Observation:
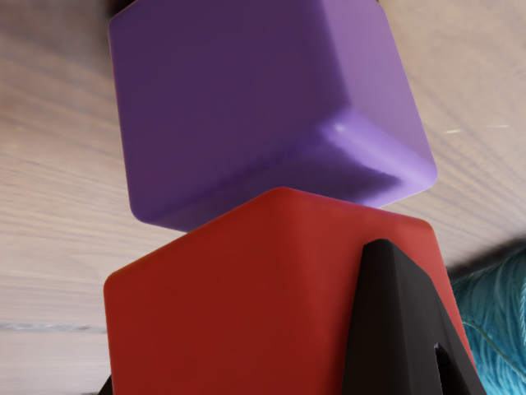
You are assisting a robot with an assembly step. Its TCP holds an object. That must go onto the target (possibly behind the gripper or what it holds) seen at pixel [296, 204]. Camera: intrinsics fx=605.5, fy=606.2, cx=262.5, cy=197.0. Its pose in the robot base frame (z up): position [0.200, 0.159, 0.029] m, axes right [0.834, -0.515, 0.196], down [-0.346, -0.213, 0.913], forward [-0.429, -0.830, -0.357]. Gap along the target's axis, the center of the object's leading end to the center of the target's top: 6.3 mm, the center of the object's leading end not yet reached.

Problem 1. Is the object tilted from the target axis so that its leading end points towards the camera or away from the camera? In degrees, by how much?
0°
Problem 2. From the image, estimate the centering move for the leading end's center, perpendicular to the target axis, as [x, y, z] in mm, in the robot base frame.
[4.9, -3.6, 0.0]
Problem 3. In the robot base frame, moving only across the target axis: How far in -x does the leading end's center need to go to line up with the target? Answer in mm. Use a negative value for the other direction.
-5
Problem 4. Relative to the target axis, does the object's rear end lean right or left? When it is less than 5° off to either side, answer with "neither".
neither
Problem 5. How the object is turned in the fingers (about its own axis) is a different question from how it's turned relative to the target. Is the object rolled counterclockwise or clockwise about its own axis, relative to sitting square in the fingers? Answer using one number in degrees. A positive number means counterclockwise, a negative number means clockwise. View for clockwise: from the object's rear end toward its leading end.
+7
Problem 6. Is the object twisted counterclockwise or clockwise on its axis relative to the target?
Counterclockwise
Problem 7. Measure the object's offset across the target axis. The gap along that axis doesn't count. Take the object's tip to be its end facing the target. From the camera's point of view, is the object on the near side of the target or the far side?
The near side.
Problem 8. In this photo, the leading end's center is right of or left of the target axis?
Left
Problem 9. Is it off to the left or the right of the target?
left
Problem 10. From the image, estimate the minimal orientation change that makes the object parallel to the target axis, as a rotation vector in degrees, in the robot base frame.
[0, 1, 0]
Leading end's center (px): (269, 244)
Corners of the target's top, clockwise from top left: (129, 225), (346, 122), (442, 187), (265, 255)
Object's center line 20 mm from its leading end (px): (293, 364)
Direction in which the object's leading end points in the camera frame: [-0.19, -0.92, 0.35]
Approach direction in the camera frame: [-0.20, -0.91, 0.36]
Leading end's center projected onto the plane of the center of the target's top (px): (262, 210)
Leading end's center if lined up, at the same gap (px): (304, 238)
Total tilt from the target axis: 1°
